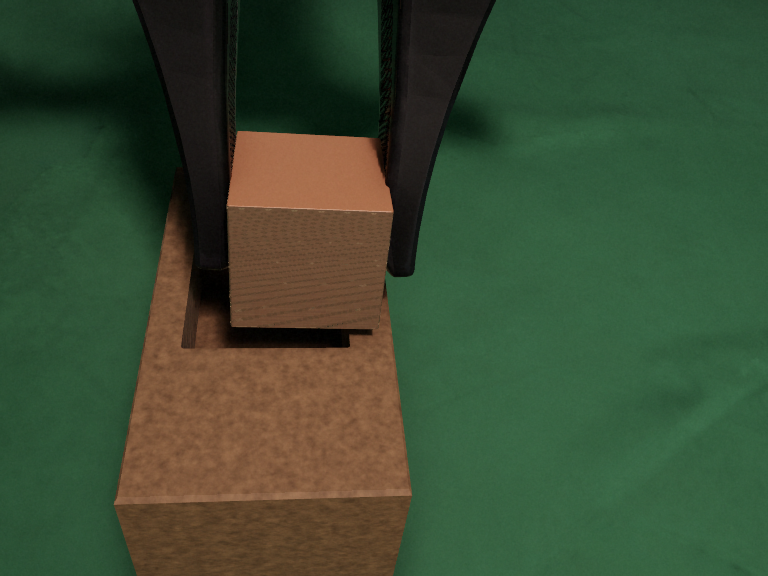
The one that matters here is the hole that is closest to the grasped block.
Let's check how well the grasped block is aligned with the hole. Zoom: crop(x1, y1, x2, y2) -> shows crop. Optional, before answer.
crop(100, 60, 540, 500)
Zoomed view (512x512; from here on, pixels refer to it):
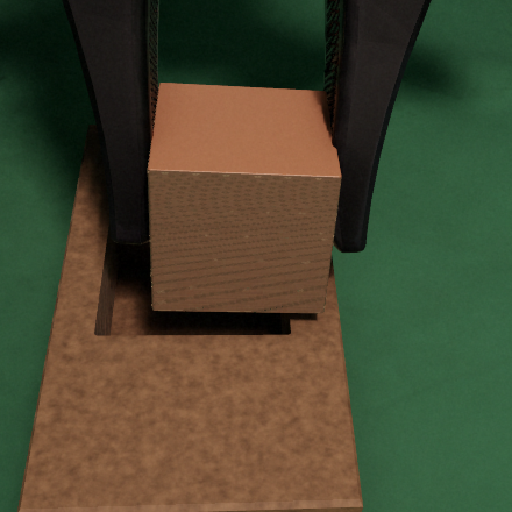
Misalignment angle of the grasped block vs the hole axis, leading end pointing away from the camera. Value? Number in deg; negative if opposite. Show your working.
If it were straight, the grasped block would be seen about 45° from end-on
It's seen about 52° from end-on
Its top leans 52 - 45 = 7° away from the camera, so its leading end points toward the camera
Final answer: -7
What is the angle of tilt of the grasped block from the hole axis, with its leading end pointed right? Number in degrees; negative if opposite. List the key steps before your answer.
Leading end at (238,261)
20 mm back along its center line: (242,173)
If it were straight, that would be at (240,181)
The difference has a component of 2.2 px right
At about 5.7 px/mm, that's 2.2 / 5.7 = 0.4 mm
Its top leans asin(0.4 / 20) = 1° that way, so its leading end points left
Final answer: -1
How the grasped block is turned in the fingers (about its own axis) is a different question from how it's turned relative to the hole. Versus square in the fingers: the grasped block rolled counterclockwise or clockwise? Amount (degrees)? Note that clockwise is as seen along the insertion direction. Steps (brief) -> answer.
Across its leading end, its midline runs from (157,259) to (318,263)
Square in the fingers, that would run from (157,259) to (318,264)
So it's rolled about 1° counterclockwise
Final answer: counterclockwise, 1°
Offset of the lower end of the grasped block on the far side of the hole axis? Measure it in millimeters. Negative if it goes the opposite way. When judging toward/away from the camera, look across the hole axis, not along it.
-1.4
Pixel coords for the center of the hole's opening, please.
(196,268)
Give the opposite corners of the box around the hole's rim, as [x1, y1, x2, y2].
[93, 208, 291, 335]
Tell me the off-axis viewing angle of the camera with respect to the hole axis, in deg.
45°
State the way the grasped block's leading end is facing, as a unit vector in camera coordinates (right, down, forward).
[-0.10, 0.78, 0.62]
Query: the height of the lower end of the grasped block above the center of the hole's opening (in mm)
3.2 mm
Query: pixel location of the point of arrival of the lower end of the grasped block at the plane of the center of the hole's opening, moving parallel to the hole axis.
(238,273)
